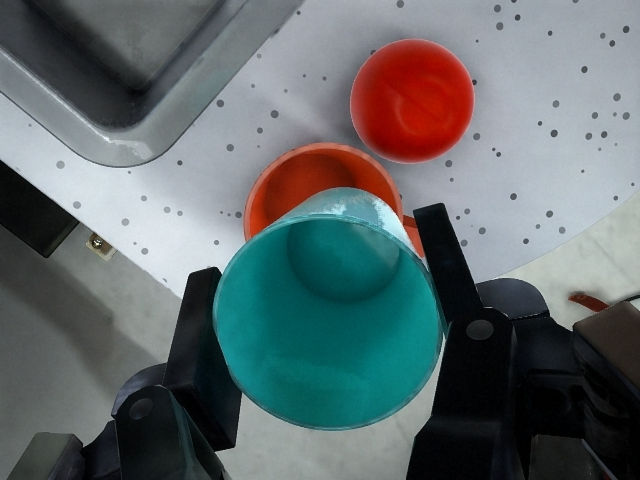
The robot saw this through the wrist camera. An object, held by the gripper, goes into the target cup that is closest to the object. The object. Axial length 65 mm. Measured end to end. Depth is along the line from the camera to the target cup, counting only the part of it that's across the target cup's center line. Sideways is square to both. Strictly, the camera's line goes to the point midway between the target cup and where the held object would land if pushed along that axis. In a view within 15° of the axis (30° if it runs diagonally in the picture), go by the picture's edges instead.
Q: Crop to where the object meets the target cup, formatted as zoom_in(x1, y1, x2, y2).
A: zoom_in(150, 30, 490, 370)
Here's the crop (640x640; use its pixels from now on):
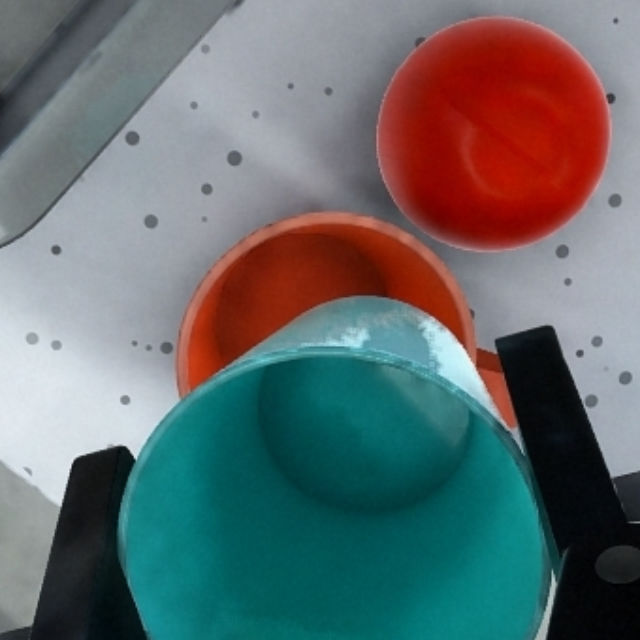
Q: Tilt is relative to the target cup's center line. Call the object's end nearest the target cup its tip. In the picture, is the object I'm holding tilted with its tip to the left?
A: No
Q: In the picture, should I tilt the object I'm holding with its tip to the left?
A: Yes
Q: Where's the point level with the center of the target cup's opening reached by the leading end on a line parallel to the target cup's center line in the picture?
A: (332, 351)
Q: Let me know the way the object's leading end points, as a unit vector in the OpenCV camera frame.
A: [0.09, -0.25, 0.96]
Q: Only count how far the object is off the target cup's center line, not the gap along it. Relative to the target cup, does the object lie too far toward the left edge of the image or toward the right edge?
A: It lies too far toward the right edge.
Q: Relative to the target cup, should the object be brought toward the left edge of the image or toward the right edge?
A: It should be brought toward the left edge.
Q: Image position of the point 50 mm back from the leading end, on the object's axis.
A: (343, 511)
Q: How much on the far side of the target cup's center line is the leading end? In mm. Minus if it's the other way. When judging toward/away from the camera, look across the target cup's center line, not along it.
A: -2.0
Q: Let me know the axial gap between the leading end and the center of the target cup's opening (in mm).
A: 37.5 mm
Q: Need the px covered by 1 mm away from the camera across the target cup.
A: 5.0
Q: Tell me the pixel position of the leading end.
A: (366, 407)
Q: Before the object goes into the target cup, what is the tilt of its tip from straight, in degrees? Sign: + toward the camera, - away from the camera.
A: -8°
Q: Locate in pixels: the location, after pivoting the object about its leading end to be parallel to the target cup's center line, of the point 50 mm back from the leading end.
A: (435, 521)
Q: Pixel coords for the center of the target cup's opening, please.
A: (329, 364)
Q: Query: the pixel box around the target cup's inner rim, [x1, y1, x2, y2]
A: [187, 224, 466, 496]
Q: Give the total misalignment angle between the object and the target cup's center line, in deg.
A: 13°
